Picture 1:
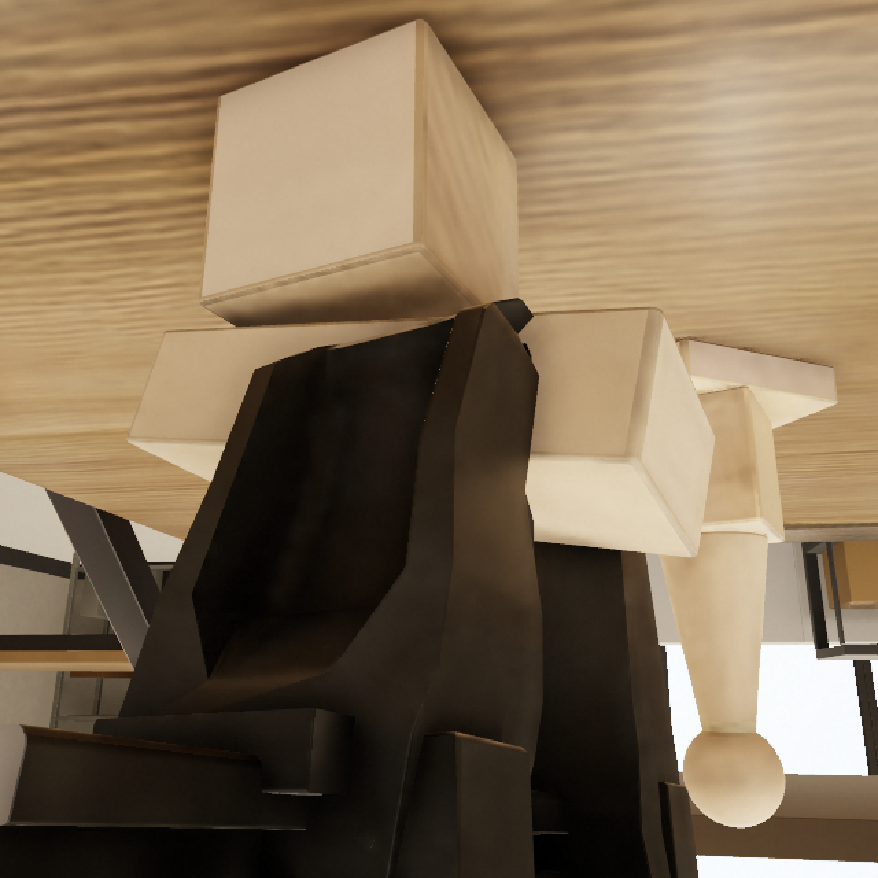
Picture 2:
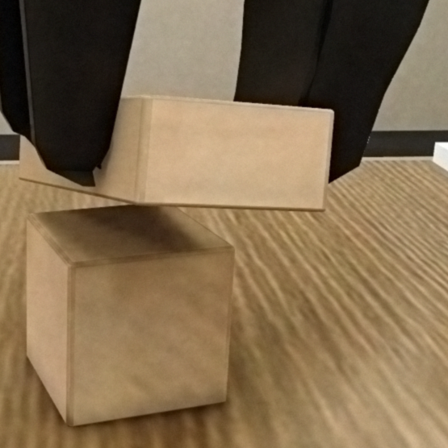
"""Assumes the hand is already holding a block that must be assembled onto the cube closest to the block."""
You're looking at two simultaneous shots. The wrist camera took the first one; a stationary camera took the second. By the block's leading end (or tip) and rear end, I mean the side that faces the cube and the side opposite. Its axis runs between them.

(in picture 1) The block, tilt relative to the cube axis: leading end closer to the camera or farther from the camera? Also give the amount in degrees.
Farther, 1 degree
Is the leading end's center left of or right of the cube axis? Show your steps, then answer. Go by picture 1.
Leading end at (430, 380), cube at (367, 328)
Gap along the axis ≈ 8.7 mm
Pushed straight on, it lands at (431, 312)
Its miss has a component of 63.3 px right
Scale that way ≈ 8.22 px/mm
Offset = 63.3 / 8.22 = 7.7 mm
Answer: Right
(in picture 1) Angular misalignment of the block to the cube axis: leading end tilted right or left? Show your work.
Leading end at (430, 380)
10 mm back along its center line: (410, 461)
If it were straight, that would be at (429, 464)
The difference has a component of 19.5 px left
At about 8.92 px/mm, that's 19.5 / 8.92 = 2.2 mm
Its rear end leans asin(2.2 / 10) = 13° that way, so its leading end points right
Answer: Right
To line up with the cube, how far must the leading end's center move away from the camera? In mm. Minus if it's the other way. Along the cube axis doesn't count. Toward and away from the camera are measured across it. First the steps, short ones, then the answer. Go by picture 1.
Picture 1: leading end at (430, 380), cube at (367, 328)
Picture 2: leading end at (148, 193), cube at (124, 228)
Let g be the gap along the axis, d the offset away from picture 1's camera, and s the offset to the right in picture 1
s ≈ 7.7 mm
In picture 1 it looks 5.6 mm out along the axis: 0.91 g + 0.42 d - 0.02 s = 5.6
In picture 2 it looks 3.8 mm across the axis (right is positive): -0.98 d - 0.18 s = 3.8
Solving: g = 8.8 mm, d = -5.3 mm
Answer: 5.3
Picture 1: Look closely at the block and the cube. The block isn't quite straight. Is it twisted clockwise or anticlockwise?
anticlockwise
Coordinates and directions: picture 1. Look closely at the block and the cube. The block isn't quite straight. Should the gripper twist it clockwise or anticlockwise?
clockwise
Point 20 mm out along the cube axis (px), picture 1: (361, 484)
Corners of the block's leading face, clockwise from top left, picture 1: (160, 329), (660, 303), (722, 437), (301, 423)
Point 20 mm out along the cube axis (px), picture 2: (126, 115)
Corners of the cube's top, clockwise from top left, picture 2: (24, 212), (169, 199), (238, 246), (68, 264)
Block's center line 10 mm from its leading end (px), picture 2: (152, 132)
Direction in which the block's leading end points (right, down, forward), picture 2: [-0.06, 0.99, 0.15]
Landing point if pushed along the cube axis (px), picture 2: (147, 243)
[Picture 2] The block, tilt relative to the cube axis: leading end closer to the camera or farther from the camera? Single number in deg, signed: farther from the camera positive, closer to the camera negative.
-12
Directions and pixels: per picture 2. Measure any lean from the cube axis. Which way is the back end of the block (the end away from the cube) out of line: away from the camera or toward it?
Away from the camera
